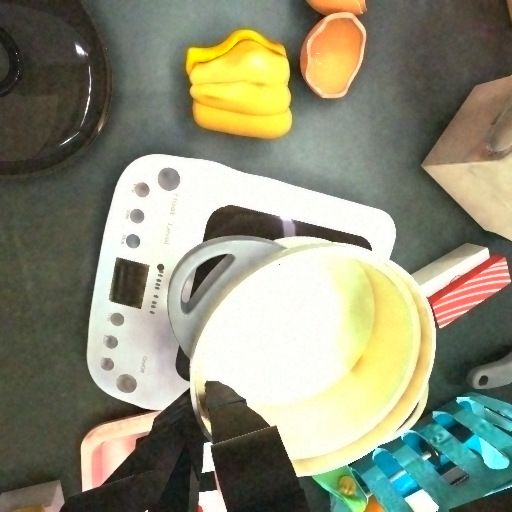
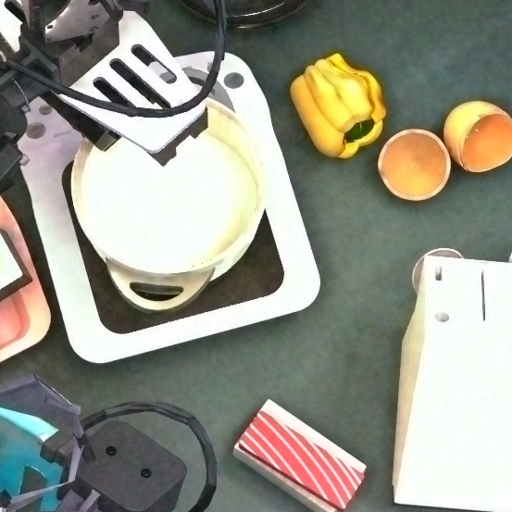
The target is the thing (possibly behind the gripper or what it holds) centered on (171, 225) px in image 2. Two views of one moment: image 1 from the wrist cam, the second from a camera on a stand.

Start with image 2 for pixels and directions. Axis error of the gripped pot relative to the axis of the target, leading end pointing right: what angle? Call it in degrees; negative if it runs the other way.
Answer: 3
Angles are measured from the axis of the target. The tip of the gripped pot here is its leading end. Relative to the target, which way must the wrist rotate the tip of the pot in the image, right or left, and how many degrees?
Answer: Left, 3 degrees
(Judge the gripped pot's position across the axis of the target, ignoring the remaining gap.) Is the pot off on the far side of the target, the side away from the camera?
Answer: Yes
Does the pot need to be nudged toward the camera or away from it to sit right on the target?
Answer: Toward it
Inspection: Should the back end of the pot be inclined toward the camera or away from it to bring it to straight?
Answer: The back end should be inclined 2° toward the camera.
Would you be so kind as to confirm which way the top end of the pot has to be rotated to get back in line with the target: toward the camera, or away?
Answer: Toward
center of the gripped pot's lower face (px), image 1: (285, 317)
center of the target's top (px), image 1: (277, 308)
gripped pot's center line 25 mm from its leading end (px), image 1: (298, 337)
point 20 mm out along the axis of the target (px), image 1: (289, 321)
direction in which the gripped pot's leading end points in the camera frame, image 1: [-0.21, -0.26, 0.94]
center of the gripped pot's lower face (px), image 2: (172, 215)
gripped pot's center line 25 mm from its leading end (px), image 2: (171, 200)
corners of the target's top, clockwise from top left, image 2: (15, 149), (262, 85), (330, 302), (77, 370)
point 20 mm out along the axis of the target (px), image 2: (172, 214)
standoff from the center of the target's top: 15.6 mm
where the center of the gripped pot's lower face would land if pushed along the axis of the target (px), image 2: (172, 223)
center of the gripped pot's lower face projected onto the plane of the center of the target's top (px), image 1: (276, 307)
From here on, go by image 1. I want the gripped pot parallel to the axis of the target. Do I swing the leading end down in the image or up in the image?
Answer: down
